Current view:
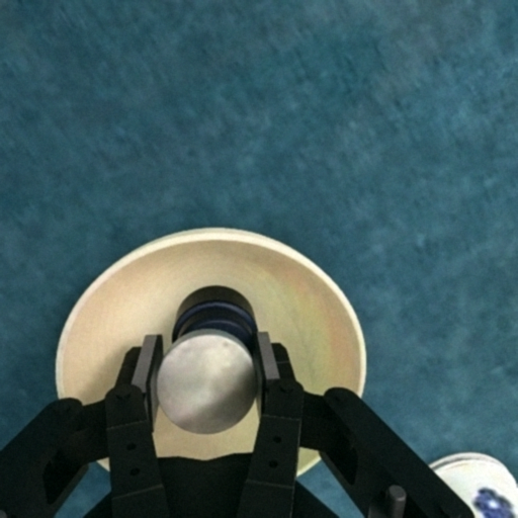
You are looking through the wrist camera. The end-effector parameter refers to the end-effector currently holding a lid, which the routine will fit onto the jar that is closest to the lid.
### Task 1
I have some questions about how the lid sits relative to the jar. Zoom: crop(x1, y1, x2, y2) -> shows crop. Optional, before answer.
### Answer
crop(120, 300, 270, 450)
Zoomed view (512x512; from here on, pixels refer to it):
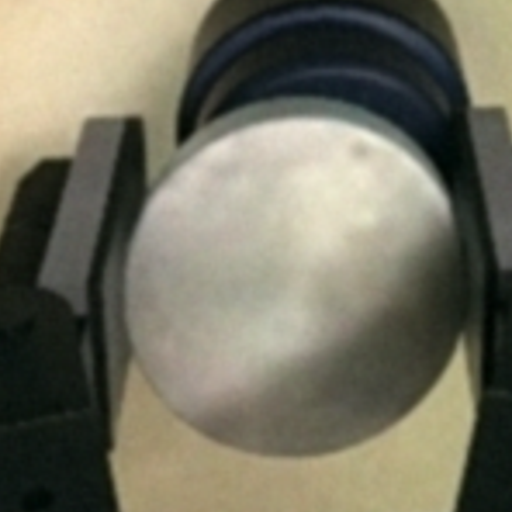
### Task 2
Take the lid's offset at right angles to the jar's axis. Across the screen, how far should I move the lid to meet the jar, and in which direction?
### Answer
3 mm to the right
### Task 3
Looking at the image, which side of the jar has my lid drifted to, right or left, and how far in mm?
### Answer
Left, 3 mm
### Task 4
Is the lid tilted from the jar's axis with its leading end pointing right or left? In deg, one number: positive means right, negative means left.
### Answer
0
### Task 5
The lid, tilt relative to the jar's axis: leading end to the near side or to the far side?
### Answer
far side
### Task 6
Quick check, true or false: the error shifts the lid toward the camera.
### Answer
False
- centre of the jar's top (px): (326, 185)
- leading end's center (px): (298, 256)
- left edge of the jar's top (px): (189, 187)
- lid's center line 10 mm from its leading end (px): (297, 283)
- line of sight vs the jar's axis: 31°
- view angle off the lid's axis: 18°
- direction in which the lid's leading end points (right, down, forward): [-0.10, -0.05, 0.99]
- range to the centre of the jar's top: 19.8 cm
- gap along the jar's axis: 7 mm
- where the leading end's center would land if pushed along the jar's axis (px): (299, 223)
